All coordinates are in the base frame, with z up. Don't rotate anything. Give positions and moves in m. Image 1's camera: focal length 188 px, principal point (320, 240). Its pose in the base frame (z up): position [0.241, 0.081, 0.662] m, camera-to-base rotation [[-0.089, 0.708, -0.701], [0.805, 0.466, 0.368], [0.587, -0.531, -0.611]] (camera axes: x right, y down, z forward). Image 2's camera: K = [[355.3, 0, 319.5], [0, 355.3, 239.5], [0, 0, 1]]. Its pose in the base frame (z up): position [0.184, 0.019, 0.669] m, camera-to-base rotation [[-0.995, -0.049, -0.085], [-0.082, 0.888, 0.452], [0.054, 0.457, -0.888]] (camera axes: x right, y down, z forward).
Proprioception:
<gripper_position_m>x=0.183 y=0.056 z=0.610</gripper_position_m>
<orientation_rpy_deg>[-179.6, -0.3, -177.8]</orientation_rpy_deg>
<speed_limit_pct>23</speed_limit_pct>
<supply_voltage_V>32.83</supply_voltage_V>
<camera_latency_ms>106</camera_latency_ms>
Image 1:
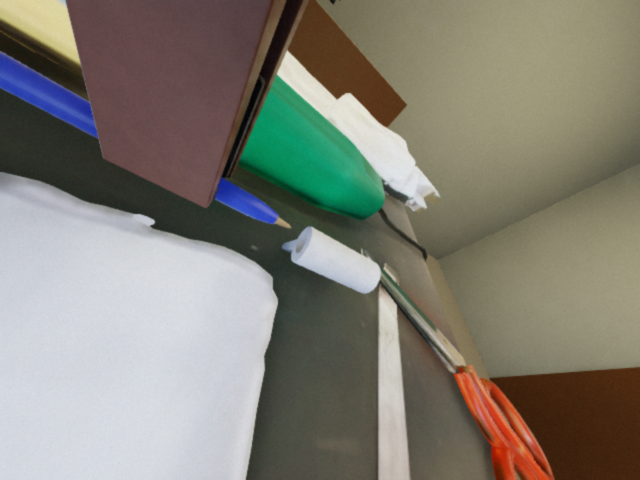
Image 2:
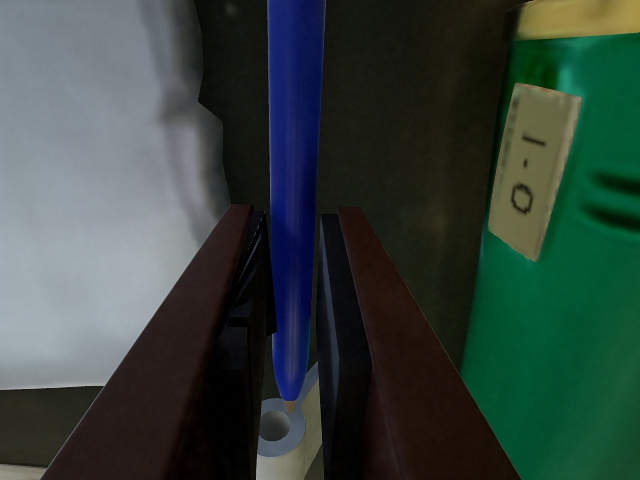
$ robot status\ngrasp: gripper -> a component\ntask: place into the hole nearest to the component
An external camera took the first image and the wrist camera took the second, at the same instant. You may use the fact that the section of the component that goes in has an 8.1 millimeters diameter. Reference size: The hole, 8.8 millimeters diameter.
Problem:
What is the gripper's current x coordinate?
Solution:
0.183
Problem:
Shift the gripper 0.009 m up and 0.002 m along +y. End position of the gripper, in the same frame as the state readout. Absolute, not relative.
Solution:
x=0.183 y=0.058 z=0.619
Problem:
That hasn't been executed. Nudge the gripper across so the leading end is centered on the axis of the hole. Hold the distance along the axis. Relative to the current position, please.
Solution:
x=0.004 y=0.000 z=-0.002
